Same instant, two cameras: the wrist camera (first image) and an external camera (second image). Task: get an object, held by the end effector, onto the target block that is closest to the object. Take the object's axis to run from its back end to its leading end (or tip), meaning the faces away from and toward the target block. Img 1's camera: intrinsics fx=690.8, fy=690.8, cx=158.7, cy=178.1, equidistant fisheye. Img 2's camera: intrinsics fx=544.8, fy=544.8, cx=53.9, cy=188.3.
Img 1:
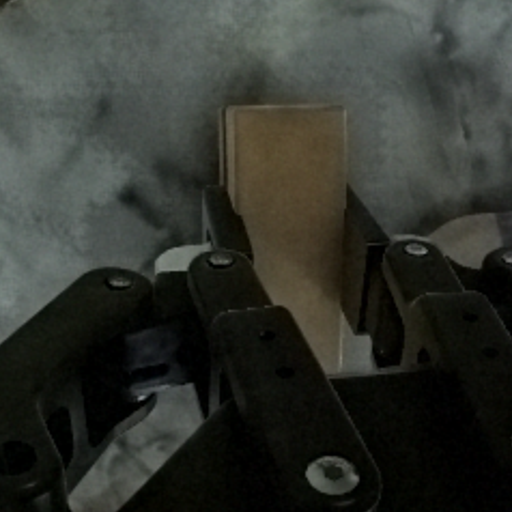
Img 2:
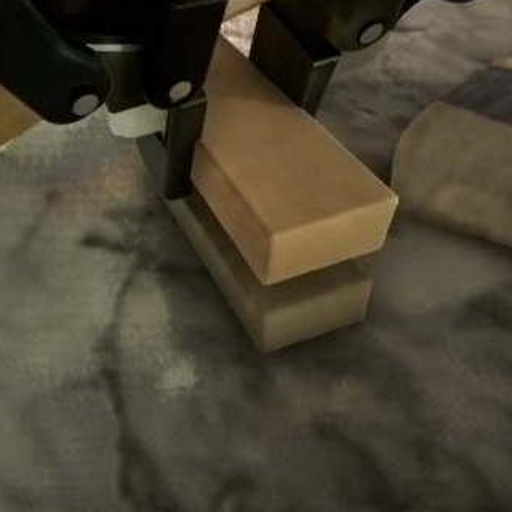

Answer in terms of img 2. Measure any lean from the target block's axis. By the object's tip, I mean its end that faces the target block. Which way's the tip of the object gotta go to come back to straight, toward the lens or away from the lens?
Toward
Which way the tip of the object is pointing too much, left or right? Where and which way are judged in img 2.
It points too much to the left.
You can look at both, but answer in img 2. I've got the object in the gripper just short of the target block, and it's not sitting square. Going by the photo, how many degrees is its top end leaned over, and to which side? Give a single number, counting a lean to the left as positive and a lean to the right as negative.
-3°
